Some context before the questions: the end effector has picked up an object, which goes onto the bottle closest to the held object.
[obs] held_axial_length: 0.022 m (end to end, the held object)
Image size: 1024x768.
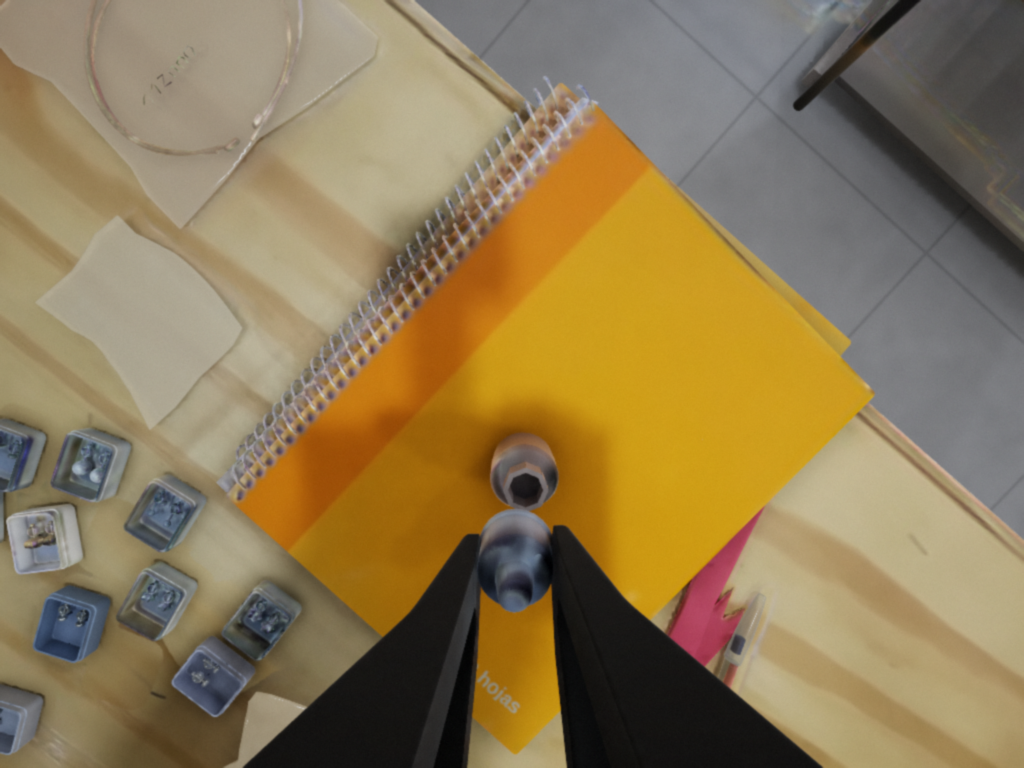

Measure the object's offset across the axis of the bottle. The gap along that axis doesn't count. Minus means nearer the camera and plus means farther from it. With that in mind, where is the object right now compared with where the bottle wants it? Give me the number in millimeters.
+4 mm

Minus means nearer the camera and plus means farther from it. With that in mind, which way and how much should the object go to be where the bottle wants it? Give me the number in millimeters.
-4 mm

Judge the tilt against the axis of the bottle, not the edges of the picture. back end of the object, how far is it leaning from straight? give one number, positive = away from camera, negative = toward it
+5°

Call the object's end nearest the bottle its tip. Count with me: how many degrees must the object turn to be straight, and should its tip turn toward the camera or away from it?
5 degrees, away from the camera.

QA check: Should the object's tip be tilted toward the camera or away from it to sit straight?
The tip should be tilted 5° away from the camera.

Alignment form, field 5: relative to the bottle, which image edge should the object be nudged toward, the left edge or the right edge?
Right edge

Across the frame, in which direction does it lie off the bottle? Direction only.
left

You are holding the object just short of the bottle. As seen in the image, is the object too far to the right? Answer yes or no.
No
